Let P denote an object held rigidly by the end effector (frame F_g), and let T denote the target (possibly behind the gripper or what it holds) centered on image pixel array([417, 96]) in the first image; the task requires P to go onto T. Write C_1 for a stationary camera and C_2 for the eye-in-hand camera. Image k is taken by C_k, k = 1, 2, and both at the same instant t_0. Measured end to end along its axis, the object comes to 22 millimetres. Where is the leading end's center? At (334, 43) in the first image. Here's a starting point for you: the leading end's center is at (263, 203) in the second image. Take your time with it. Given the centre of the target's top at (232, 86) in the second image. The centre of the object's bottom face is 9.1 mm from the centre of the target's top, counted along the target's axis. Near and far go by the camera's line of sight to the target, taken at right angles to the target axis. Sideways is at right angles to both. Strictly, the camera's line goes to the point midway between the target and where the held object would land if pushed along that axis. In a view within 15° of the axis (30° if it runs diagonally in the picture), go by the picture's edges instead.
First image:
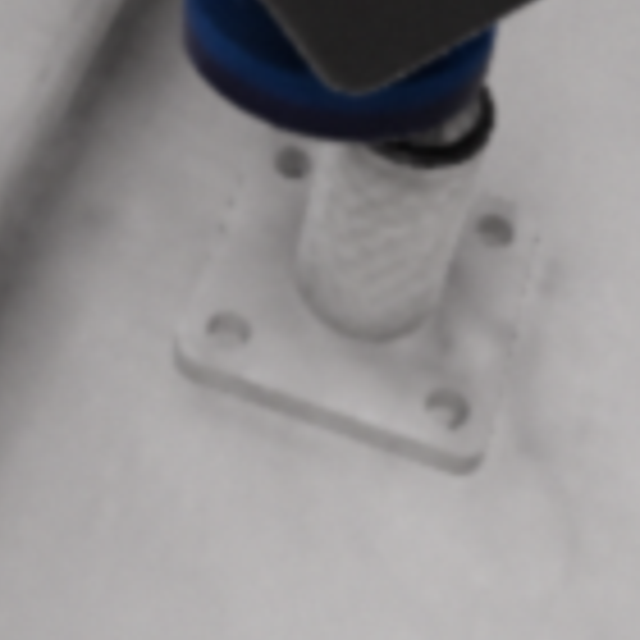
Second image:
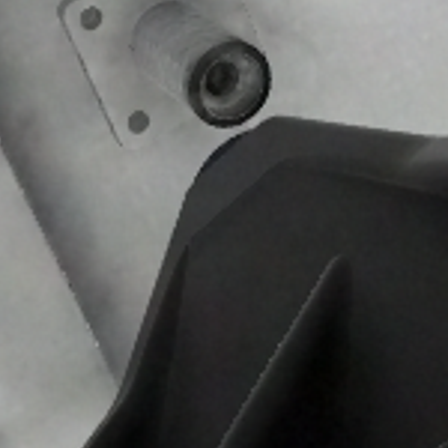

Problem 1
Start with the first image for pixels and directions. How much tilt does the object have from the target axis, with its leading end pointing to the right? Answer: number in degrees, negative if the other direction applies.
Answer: 3

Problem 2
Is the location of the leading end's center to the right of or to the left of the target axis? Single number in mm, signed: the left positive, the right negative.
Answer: 4.6

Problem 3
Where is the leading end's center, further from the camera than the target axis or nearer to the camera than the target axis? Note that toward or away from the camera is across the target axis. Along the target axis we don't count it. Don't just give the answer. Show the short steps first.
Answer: The first image: leading end at (334, 43), target at (417, 96)
The second image: leading end at (263, 203), target at (232, 86)
Let g be the gap along the axis, d the offset away from the first image's camera, and s the offset to the right in the first image
s ≈ -4.6 mm
In the first image it looks 1.2 mm out along the axis: 0.69 g + 0.73 d + 0.02 s = 1.2
In the second image it looks 8.4 mm out along the axis: 0.51 g - 0.79 d + 0.35 s = 8.4
Solving: g = 9.1 mm, d = -6.8 mm
So: nearer

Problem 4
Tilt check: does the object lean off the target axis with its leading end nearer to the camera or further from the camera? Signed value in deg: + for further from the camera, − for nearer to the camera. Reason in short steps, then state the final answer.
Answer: If it were straight, the object would be seen about 44° from end-on
It's seen about 52° from end-on
Its back end leans 52 - 44 = 8° further from the camera, so its leading end points nearer to the camera
So: -8
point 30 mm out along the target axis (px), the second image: (388, 198)
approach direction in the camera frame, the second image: [-0.41, -0.23, 0.88]
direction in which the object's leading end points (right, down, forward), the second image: [-0.30, -0.15, 0.94]
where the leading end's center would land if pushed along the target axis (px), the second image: (221, 169)
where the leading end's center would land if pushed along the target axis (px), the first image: (303, 170)
